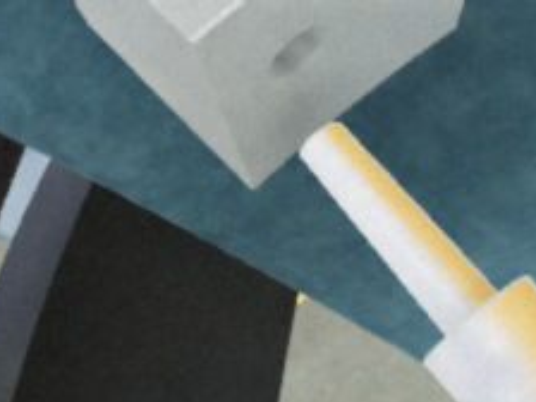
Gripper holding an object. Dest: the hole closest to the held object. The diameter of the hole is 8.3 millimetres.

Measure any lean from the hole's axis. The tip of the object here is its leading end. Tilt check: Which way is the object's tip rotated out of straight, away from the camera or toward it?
The tip is rotated 2.9° away from the camera.

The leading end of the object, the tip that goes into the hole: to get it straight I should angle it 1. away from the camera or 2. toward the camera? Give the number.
2

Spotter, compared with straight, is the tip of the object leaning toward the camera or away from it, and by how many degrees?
Away from the camera, 2.9°

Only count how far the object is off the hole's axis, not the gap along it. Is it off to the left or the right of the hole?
left

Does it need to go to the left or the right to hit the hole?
right

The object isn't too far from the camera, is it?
Yes, it is.

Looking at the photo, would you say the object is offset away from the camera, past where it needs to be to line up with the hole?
Yes

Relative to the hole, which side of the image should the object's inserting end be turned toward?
Left
